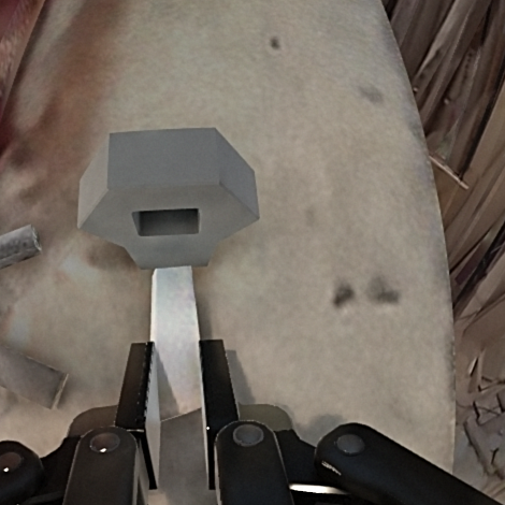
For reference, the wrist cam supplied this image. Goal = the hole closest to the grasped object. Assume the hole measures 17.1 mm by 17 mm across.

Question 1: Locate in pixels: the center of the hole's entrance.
(167,223)
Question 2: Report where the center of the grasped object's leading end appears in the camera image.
(171,270)
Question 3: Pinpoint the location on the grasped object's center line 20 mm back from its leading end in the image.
(174,335)
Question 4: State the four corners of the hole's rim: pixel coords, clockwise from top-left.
(130,211), (202,207), (200,233), (138,236)
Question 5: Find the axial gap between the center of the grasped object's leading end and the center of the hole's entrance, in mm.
6.0
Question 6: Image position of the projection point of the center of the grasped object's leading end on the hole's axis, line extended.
(168,245)
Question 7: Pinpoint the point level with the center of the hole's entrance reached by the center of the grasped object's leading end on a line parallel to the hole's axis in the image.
(170,251)
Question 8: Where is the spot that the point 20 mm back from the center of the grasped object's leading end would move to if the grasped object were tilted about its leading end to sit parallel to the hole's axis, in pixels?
(173,335)
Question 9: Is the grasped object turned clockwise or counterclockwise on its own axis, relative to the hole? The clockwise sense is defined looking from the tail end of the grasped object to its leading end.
Clockwise
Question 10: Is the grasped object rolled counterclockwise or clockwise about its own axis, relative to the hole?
Clockwise
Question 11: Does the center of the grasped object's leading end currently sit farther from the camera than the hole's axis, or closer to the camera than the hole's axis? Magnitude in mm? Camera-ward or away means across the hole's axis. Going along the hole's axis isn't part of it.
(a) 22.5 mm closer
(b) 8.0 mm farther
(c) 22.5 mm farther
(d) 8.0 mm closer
c
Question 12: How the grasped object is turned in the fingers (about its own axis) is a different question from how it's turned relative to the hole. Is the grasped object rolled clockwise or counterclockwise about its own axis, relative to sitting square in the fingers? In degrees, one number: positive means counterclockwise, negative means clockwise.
-11
